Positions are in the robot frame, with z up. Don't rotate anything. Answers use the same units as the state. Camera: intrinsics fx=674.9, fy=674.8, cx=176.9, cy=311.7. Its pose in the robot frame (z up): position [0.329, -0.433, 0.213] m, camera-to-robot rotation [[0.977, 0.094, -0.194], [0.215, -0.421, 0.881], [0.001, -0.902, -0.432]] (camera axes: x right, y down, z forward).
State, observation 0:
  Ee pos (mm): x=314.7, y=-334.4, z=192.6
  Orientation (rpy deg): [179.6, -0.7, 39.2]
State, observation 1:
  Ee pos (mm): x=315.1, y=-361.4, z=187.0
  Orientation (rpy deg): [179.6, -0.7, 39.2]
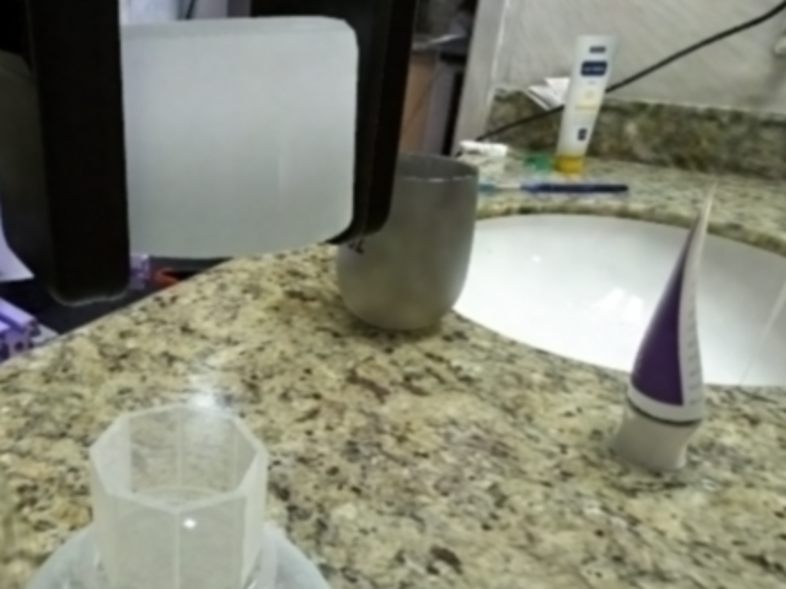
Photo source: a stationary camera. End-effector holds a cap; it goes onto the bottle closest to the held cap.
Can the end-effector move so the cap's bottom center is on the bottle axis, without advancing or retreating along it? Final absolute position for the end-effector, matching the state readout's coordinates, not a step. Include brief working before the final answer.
Now at x=315.1, y=-361.4, z=187.0
Move by x=-4.0, y=2.0, z=0.0
x: 315.1 - 4.0 = 311.1
y: -361.4 + 2.0 = -359.4
z: 187.0 + 0.0 = 187.0
So: x=311.1, y=-359.4, z=187.0

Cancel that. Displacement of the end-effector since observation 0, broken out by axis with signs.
x=0.4, y=-27.0, z=-5.6
